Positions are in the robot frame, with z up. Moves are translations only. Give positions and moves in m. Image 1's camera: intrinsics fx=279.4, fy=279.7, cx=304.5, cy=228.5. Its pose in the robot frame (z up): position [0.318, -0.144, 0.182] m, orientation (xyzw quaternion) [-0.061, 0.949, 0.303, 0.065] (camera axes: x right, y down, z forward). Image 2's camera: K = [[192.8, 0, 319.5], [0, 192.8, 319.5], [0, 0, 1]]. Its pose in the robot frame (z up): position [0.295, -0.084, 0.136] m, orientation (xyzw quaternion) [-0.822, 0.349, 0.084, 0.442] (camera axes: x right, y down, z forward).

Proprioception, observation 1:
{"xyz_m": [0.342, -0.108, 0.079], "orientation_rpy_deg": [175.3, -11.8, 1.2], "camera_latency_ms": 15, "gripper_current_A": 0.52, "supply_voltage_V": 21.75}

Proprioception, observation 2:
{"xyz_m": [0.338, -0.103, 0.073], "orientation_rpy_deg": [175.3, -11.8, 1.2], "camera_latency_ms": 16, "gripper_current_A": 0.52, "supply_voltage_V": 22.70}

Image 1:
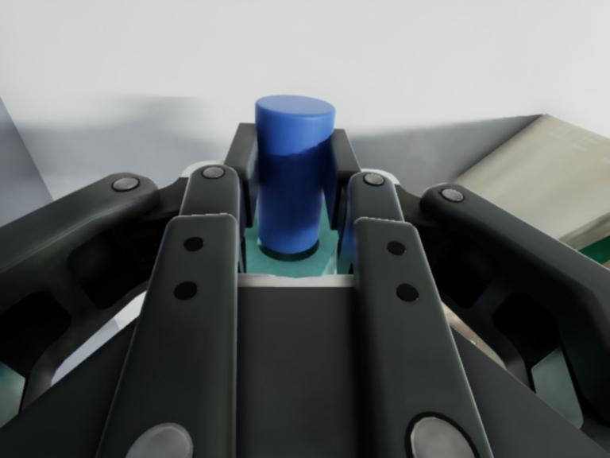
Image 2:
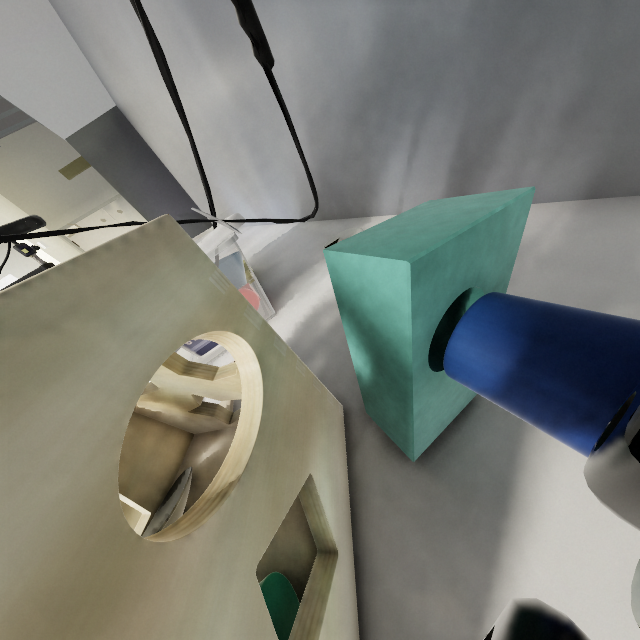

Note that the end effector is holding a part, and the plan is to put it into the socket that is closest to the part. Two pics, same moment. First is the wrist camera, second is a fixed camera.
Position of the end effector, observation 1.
[0.342, -0.108, 0.079]
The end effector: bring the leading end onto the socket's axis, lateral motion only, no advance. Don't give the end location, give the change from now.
[0.000, 0.000, 0.000]
